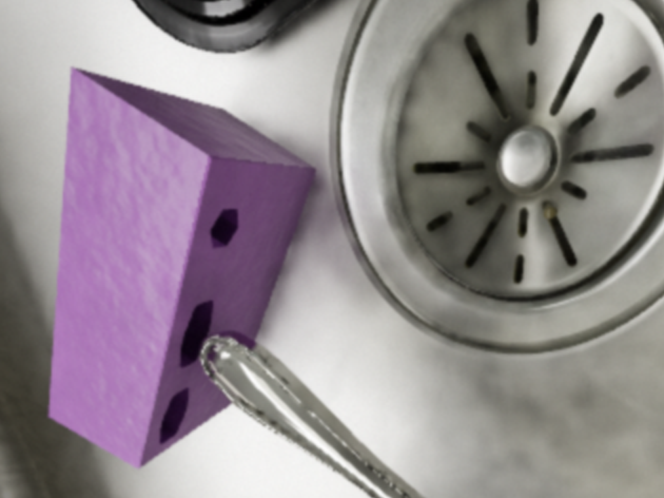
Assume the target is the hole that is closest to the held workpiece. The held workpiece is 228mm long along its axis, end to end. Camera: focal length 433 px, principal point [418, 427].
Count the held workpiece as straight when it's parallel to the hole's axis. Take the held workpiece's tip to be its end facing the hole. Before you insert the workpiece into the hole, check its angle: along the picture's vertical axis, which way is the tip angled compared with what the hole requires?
Up
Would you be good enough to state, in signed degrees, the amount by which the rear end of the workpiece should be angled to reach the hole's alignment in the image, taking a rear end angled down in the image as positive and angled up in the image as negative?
-7°
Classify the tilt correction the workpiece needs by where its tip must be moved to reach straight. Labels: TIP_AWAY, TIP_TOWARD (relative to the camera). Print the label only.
TIP_TOWARD
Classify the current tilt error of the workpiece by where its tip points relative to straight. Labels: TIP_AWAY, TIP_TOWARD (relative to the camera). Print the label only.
TIP_AWAY
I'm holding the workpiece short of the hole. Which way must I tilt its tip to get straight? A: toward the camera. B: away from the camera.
A
